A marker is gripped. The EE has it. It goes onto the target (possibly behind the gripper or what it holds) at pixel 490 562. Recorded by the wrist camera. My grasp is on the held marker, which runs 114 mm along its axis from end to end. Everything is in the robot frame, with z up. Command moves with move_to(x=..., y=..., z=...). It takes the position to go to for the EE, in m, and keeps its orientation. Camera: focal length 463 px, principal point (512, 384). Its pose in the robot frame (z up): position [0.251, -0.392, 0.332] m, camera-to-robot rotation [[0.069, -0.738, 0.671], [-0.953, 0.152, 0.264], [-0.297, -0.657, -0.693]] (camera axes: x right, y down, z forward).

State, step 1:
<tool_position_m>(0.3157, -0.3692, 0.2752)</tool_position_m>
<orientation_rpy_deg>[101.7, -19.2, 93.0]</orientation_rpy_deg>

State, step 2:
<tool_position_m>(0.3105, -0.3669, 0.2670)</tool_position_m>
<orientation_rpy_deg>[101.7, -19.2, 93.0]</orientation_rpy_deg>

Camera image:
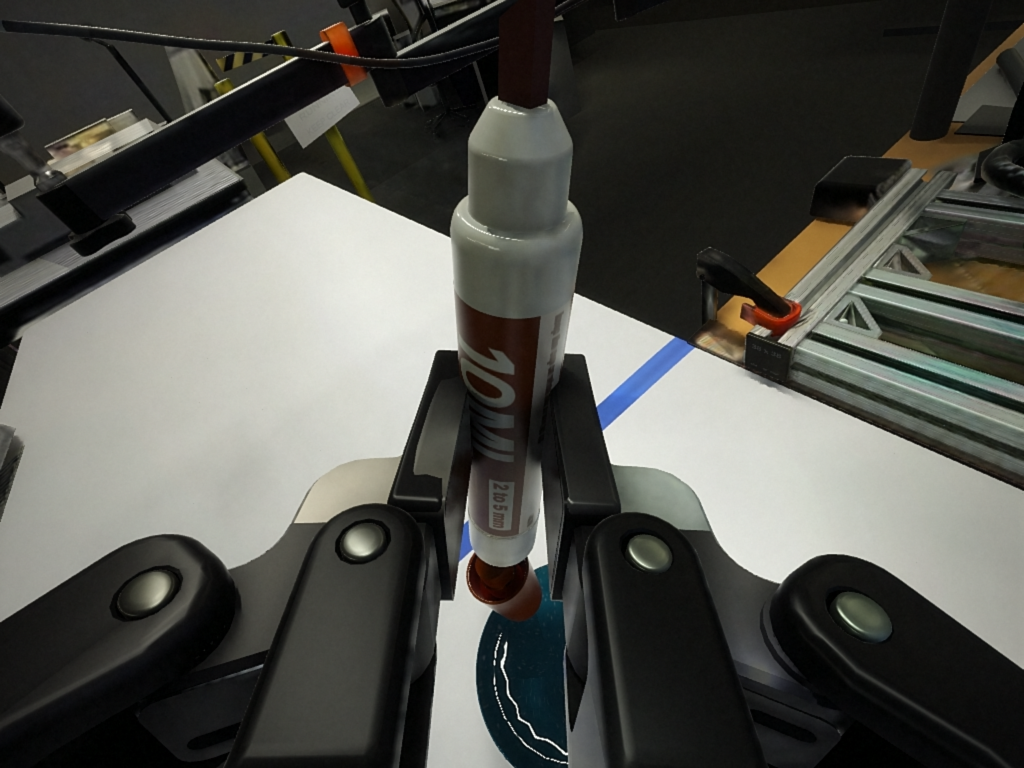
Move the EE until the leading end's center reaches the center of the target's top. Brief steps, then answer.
Now at (0.3105, -0.3669, 0.2670)
Move by (-0.0054, 0.0046, -0.0051)
x: 0.3105 - 0.0054 = 0.3051
y: -0.3669 + 0.0046 = -0.3623
z: 0.2670 - 0.0051 = 0.2619
So: move_to(x=0.3051, y=-0.3623, z=0.2619)
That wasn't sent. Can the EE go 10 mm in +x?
move_to(x=0.3205, y=-0.3669, z=0.2670)
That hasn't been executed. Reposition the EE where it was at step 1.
move_to(x=0.3157, y=-0.3692, z=0.2752)
